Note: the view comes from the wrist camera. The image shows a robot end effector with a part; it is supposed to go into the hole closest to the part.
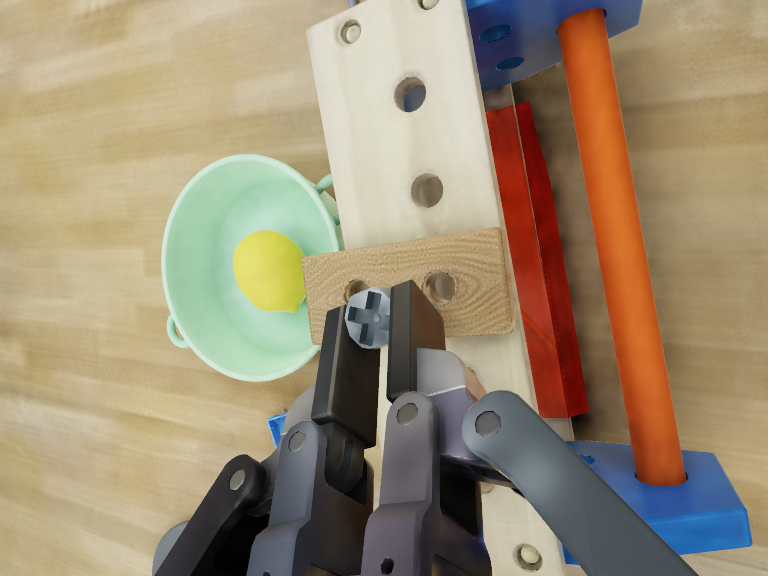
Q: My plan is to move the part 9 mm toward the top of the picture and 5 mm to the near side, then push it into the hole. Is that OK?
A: No. Swing the part's rear end 6° toward the bottom of the picture, pivoting on its leading end. Then make that move, and slide it straight in.
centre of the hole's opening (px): (438,288)
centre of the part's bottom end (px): (431,314)
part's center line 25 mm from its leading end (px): (406,316)
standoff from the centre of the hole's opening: 4 mm
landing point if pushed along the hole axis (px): (434,313)
